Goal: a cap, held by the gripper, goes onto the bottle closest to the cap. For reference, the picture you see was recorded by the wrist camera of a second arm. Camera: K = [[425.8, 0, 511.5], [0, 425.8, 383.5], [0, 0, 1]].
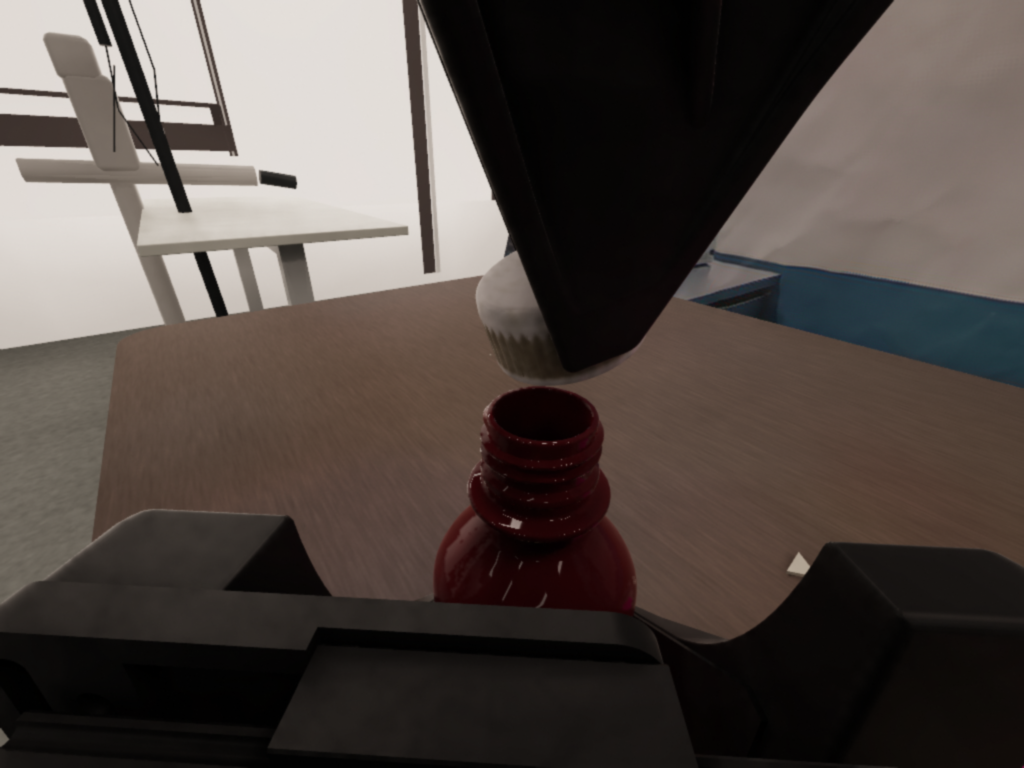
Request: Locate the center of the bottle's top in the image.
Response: [542, 411]

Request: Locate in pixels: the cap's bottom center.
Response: [569, 335]

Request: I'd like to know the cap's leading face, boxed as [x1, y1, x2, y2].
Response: [496, 294, 648, 386]

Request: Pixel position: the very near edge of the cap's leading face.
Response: [573, 384]

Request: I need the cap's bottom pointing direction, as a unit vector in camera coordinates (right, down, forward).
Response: [0.30, 0.74, 0.60]

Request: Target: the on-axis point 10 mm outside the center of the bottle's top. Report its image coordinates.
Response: [545, 369]

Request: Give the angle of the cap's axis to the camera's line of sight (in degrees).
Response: 57°

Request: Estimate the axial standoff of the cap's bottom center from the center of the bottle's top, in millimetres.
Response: 17.3 mm

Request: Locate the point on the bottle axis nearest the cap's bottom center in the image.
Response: [546, 336]

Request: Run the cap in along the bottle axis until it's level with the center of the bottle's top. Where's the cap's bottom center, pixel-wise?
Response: [562, 410]

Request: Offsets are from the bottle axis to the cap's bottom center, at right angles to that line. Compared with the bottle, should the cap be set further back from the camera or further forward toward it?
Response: Further forward

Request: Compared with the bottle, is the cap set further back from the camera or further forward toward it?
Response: Further back

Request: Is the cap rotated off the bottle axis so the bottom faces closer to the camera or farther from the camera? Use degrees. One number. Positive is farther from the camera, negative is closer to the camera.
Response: 14

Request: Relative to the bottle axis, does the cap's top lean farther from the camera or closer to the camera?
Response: Closer

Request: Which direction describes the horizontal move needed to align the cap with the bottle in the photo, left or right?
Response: Left

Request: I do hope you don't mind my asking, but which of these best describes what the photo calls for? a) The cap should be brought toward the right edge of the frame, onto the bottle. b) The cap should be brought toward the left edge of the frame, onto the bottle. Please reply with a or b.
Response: b
